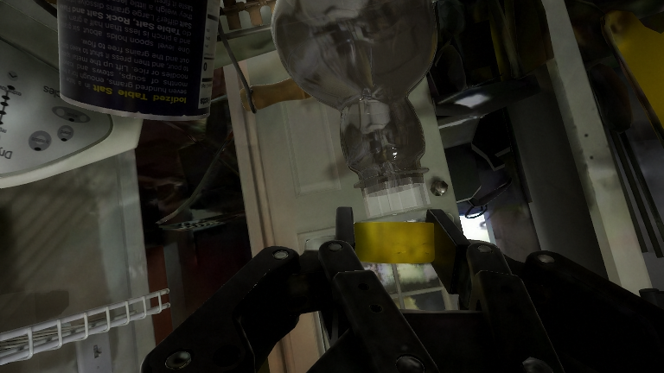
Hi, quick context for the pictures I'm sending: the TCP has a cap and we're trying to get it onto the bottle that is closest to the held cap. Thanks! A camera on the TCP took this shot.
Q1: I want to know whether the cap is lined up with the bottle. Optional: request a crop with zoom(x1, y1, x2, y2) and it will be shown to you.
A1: zoom(310, 150, 470, 310)
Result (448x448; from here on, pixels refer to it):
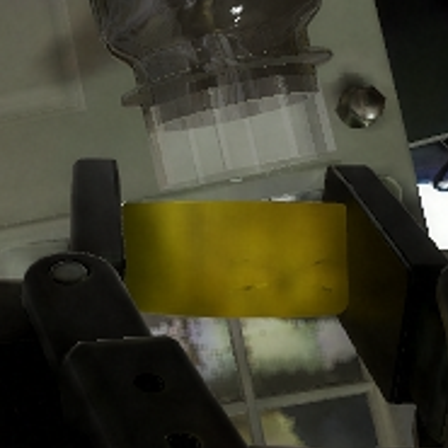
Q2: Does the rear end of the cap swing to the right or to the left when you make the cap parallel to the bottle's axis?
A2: right
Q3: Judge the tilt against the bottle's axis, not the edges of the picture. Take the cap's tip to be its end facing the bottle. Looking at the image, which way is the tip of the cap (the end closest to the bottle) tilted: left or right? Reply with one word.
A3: right
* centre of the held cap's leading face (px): [231, 204]
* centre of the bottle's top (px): [245, 172]
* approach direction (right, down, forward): [-0.19, -0.97, 0.15]
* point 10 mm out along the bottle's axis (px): [259, 233]
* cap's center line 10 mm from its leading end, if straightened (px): [245, 268]
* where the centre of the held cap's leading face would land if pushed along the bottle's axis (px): [225, 174]
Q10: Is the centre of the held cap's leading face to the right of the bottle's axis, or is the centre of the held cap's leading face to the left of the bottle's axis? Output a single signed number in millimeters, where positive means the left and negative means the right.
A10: 3
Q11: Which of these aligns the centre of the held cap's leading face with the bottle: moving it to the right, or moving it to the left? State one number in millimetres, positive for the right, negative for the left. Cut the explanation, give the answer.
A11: 3
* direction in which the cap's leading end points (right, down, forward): [0.01, -0.99, 0.13]
